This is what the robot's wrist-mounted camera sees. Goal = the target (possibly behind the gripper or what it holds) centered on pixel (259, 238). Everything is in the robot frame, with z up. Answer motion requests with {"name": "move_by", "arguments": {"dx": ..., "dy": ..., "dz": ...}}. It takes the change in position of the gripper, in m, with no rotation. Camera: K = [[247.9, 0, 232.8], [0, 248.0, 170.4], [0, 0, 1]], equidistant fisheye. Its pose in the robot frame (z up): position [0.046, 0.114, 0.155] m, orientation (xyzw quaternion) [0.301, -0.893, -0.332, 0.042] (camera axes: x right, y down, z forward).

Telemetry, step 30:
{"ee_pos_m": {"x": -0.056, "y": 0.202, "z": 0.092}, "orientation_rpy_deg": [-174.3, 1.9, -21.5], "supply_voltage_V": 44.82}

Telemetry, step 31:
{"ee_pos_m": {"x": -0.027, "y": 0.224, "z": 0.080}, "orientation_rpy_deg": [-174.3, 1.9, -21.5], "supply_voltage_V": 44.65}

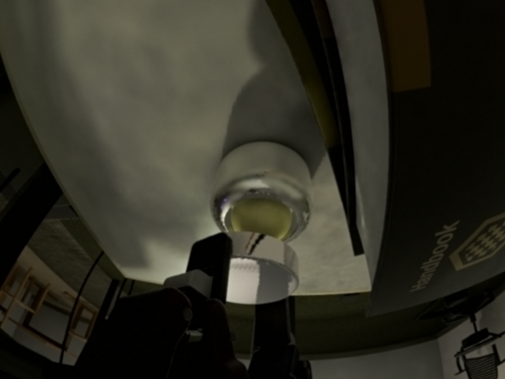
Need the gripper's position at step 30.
{"x": -0.056, "y": 0.202, "z": 0.092}

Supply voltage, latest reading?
44.65 V

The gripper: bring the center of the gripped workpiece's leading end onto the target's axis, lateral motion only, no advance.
{"name": "move_by", "arguments": {"dx": -0.006, "dy": -0.005, "dz": 0.000}}

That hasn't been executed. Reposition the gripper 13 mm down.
{"name": "move_by", "arguments": {"dx": 0.000, "dy": 0.000, "dz": -0.013}}
